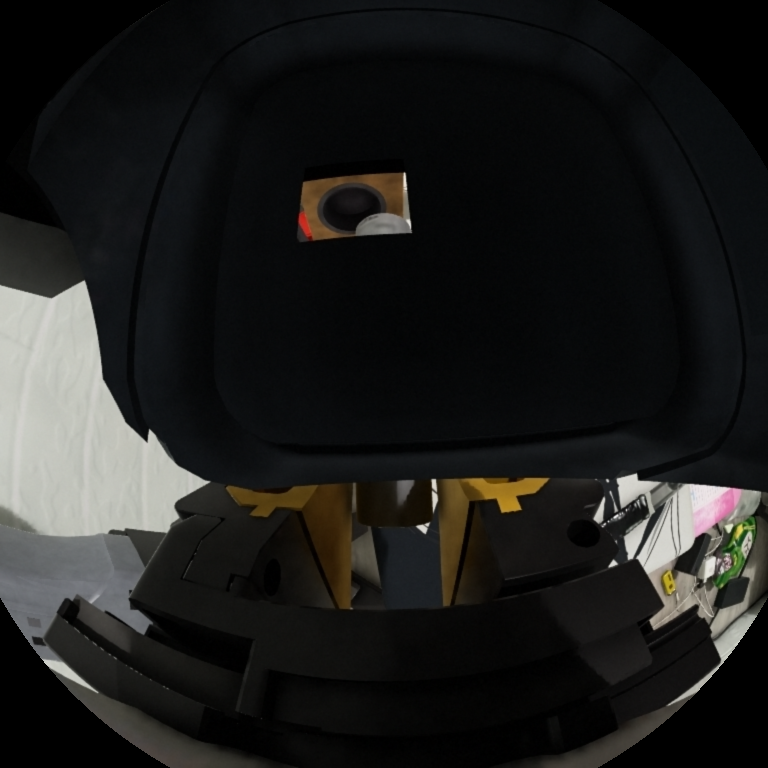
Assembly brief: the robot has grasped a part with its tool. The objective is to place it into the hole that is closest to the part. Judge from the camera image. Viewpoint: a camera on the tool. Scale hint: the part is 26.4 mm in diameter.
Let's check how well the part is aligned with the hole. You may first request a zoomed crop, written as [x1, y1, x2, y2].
[310, 130, 500, 320]
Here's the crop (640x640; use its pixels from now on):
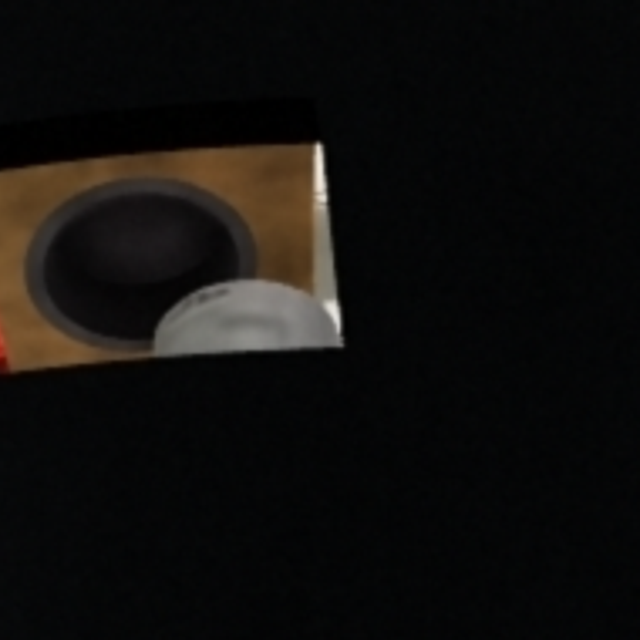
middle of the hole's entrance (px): (141, 270)
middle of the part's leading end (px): (247, 345)
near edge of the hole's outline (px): (129, 193)
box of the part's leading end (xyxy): [154, 278, 340, 404]
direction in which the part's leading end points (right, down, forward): [-0.03, -0.96, 0.28]
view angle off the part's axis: 45°
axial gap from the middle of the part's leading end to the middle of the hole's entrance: 21.8 mm
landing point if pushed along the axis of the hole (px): (233, 256)
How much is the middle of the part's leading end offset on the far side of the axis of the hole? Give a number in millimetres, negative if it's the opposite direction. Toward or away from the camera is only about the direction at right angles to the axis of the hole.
-0.8
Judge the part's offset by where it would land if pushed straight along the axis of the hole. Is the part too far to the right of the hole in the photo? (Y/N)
Y
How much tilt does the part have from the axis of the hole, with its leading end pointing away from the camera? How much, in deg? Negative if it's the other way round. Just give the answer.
-2
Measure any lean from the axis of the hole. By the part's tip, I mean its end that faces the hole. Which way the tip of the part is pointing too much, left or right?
It points too much to the right.
